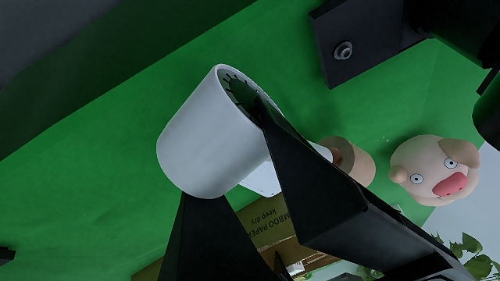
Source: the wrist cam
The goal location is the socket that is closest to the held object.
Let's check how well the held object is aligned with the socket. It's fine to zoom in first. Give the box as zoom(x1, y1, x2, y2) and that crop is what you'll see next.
zoom(290, 120, 390, 220)
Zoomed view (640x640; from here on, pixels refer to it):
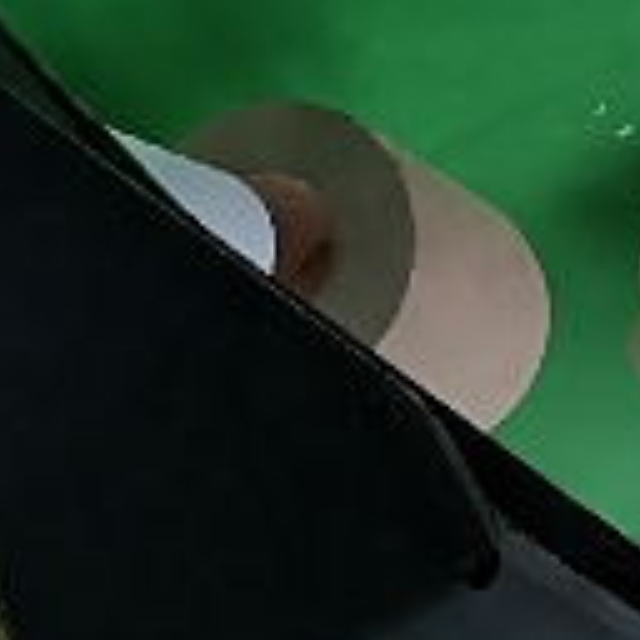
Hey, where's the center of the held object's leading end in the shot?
(198,250)
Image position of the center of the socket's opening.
(258,250)
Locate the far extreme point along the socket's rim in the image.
(195,221)
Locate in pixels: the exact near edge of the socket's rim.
(327,280)
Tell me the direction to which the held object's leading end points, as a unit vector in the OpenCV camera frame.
[0.63, 0.18, 0.75]
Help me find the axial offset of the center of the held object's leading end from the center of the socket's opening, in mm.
15.8 mm
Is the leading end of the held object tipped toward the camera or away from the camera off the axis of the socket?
away
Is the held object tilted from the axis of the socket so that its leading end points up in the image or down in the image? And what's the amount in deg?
up, 3 degrees
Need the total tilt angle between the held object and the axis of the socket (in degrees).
9 degrees
